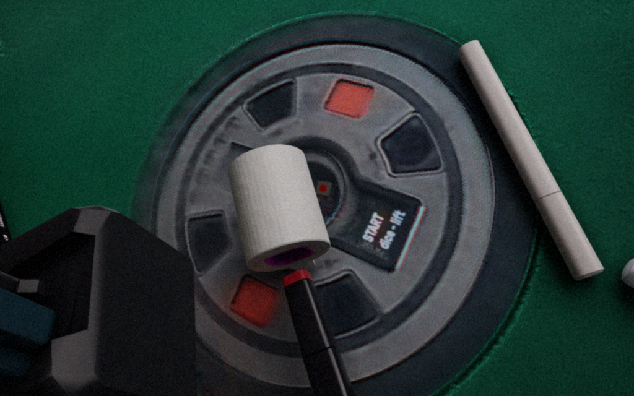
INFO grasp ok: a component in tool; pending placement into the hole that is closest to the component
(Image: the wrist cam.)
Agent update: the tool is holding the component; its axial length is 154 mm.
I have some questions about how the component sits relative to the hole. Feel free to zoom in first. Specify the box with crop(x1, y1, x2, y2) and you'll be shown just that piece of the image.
crop(220, 200, 410, 390)
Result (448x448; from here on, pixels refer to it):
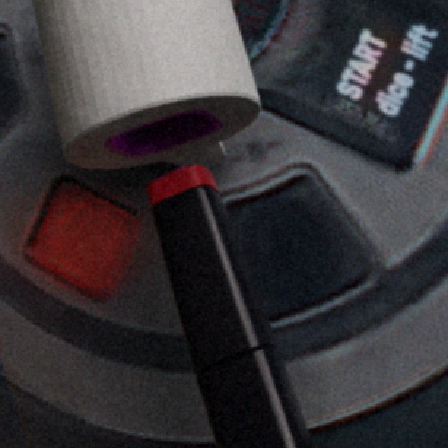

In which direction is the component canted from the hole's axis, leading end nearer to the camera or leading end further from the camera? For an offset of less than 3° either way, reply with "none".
further

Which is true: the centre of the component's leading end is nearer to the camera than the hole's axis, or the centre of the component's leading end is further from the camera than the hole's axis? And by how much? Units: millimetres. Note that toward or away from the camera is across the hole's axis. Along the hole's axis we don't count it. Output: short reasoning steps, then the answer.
Leading end at x=177, y=177, hole at x=165, y=134
Gap along the axis ≈ 6.8 mm
Pushed straight in, it lands at x=169, y=145
Its miss has a component of 11.7 px further from the camera
Scale that way ≈ 1.37 px/mm
Offset = 11.7 / 1.37 = 8.5 mm
Final answer: further, 8.5 mm

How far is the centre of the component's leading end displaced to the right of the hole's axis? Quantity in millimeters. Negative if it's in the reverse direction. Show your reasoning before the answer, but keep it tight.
Leading end at x=177, y=177, hole at x=165, y=134
Gap along the axis ≈ 6.8 mm
Pushed straight in, it lands at x=169, y=145
Its miss has a component of 2.1 px to the right
Scale that way ≈ 5.07 px/mm
Offset = 2.1 / 5.07 = 0.4 mm
Final answer: 0.4

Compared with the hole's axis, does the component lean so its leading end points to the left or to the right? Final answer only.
left

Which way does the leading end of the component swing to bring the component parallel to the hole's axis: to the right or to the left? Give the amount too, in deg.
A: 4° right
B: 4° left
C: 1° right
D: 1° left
A

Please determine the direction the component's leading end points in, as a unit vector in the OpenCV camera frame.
[-0.32, -0.83, 0.45]

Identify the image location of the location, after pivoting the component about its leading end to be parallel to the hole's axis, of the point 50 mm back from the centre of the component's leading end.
x=244, y=441

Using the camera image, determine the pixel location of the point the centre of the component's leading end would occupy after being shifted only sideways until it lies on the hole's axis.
x=173, y=168
